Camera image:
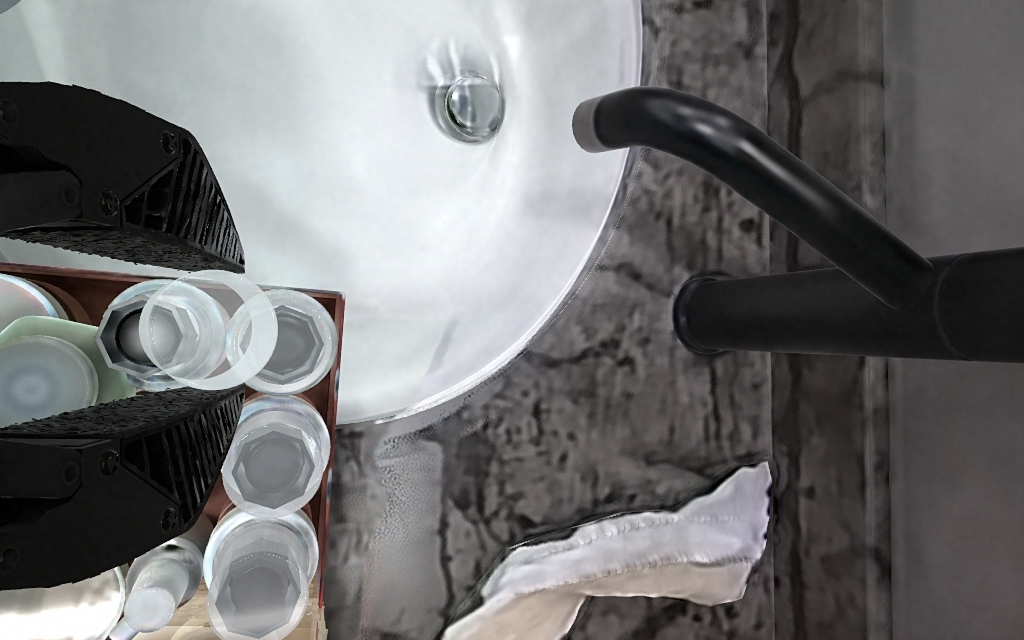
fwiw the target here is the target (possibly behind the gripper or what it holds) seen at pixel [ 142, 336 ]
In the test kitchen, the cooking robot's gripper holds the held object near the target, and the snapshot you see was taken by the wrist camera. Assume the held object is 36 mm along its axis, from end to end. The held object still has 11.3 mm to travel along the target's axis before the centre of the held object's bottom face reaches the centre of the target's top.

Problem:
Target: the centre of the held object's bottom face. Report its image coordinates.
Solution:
(197, 328)
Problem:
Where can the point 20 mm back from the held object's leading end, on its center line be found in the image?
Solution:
(207, 329)
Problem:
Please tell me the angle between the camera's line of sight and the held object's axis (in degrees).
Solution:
7
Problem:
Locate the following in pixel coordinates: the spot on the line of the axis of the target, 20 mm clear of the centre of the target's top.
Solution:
(127, 337)
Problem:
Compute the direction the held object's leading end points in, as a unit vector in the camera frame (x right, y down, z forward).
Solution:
[-0.54, 0.00, 0.84]
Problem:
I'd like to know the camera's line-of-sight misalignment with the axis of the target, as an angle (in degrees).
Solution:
10
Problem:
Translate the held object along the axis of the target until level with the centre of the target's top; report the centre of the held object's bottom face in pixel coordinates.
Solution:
(202, 328)
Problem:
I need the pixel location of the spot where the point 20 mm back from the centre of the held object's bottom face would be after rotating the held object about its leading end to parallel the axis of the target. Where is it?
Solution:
(188, 328)
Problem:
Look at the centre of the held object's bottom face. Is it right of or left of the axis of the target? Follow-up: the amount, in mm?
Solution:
17 mm right
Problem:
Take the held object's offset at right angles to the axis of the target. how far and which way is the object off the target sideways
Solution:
17 mm right
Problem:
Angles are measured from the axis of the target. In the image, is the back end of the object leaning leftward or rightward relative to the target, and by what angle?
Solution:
Rightward, 13°
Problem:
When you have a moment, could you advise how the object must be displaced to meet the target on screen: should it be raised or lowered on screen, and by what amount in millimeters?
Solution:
Lowered, 3 mm
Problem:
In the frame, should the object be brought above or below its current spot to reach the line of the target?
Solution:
Below
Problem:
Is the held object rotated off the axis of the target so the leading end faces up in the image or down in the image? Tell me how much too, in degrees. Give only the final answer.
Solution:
1° up
